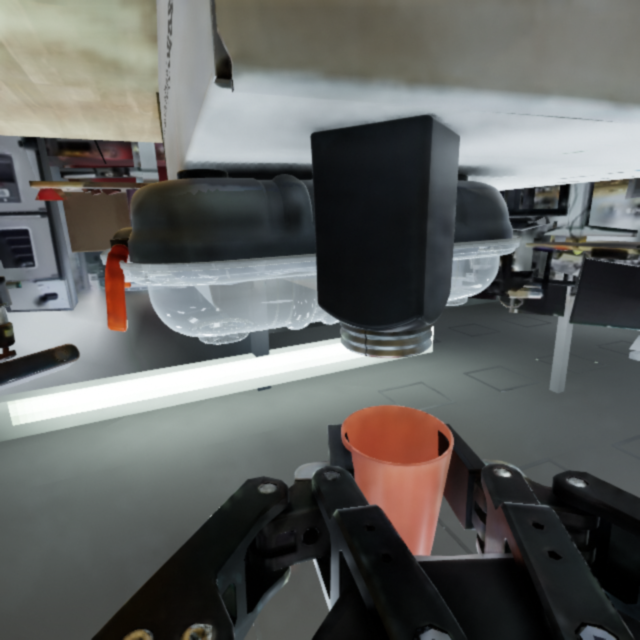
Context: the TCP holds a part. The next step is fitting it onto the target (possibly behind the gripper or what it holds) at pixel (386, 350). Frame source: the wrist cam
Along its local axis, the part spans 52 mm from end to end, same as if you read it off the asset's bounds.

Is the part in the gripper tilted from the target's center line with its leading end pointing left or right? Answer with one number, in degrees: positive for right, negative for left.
+1

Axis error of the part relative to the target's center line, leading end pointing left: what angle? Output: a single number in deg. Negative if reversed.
-1

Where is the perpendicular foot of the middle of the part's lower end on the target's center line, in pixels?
(384, 431)

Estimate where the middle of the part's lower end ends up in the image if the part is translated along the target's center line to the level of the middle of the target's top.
(398, 349)

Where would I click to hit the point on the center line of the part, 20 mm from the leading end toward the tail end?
(394, 477)

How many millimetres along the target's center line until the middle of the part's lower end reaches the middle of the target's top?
31.2 mm

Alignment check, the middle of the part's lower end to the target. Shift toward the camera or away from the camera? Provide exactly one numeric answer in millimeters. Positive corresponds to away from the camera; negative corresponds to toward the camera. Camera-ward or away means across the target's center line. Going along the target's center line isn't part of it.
-1.8

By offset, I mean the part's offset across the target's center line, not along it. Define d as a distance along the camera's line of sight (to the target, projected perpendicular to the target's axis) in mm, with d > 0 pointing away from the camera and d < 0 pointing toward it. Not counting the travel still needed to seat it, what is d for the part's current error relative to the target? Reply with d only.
1.8
